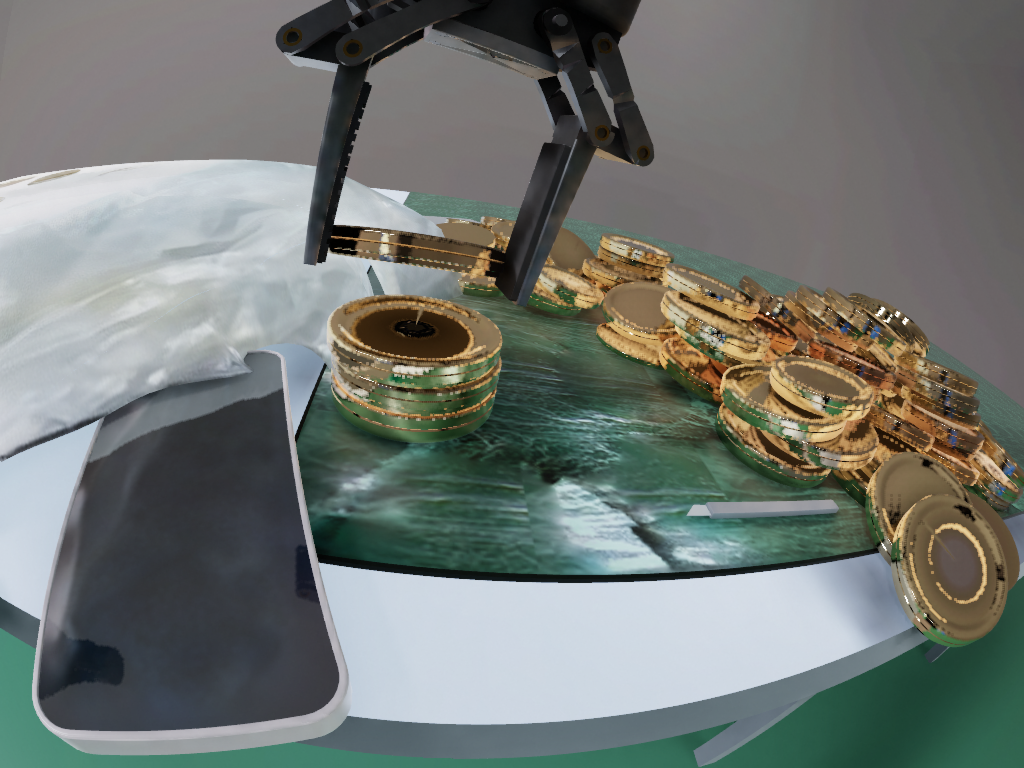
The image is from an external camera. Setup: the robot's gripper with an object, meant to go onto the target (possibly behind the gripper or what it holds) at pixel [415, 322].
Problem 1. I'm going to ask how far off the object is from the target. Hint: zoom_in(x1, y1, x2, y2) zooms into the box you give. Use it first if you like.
zoom_in(230, 180, 560, 510)
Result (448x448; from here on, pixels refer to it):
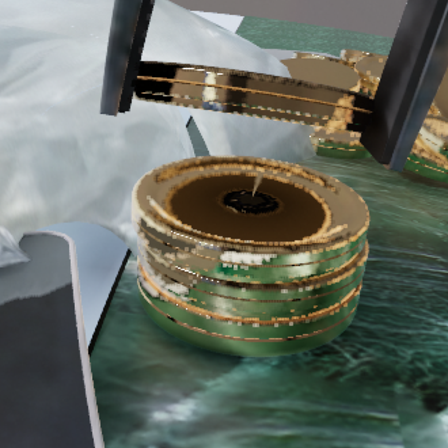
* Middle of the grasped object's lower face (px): [248, 113]
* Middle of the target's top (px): [252, 193]
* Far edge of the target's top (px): [255, 155]
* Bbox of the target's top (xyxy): [132, 154, 368, 248]
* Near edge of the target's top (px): [247, 248]
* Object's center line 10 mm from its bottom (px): [254, 81]
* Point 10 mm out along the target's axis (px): [255, 162]
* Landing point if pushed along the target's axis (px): [240, 184]
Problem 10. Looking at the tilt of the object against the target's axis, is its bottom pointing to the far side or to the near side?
Near side
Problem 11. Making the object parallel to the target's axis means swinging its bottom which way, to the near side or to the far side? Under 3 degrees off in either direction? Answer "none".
Far side
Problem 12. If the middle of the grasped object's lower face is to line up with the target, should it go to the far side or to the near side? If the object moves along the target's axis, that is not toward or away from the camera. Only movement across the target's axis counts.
Near side
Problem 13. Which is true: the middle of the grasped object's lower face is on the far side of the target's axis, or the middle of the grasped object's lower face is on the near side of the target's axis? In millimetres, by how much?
6 mm to the far side
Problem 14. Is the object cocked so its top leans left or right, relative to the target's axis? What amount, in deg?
2 degrees right
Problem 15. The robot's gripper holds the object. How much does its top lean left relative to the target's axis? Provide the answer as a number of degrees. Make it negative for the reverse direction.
-2
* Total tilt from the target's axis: 14 degrees
